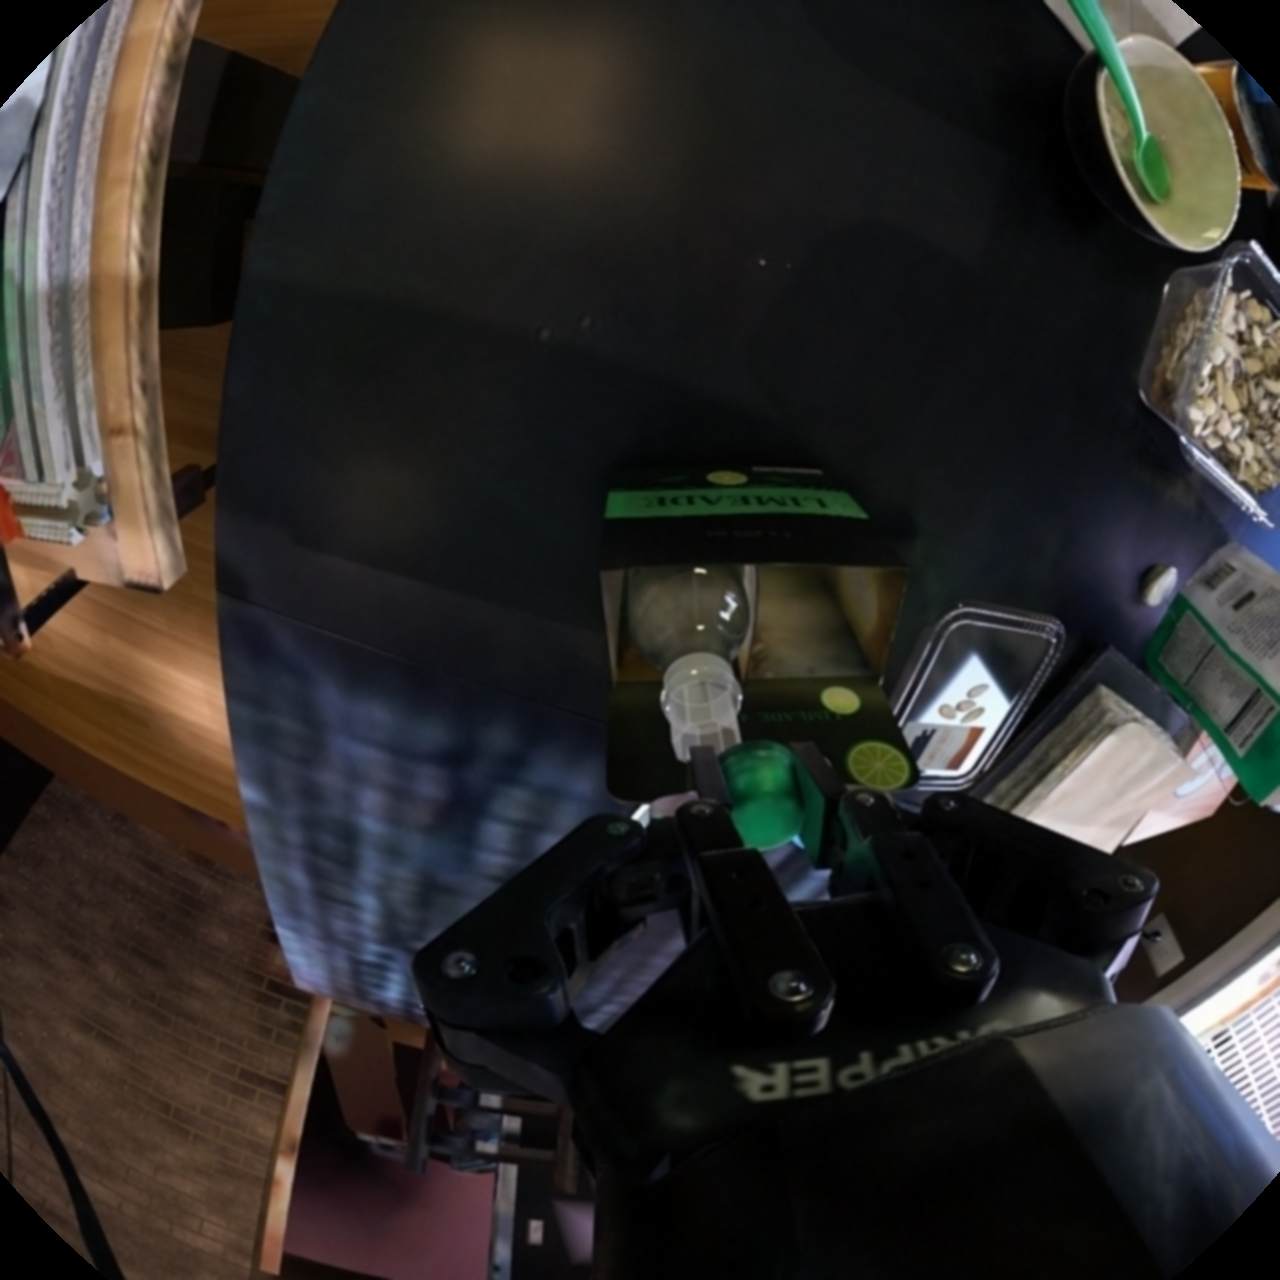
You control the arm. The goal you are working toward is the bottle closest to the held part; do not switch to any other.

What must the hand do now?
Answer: Shift the held part 11.5 mm left and 6.4 mm to the near side. Then slide it straight on.
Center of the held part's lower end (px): [751, 770]
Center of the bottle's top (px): [707, 744]
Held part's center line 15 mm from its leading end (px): [759, 810]
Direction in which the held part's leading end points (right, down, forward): [0.00, -0.57, 0.82]
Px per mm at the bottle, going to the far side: 2.3
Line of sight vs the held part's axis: 49°
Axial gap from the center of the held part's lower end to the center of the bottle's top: 7.4 mm
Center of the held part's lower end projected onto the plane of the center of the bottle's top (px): [748, 751]
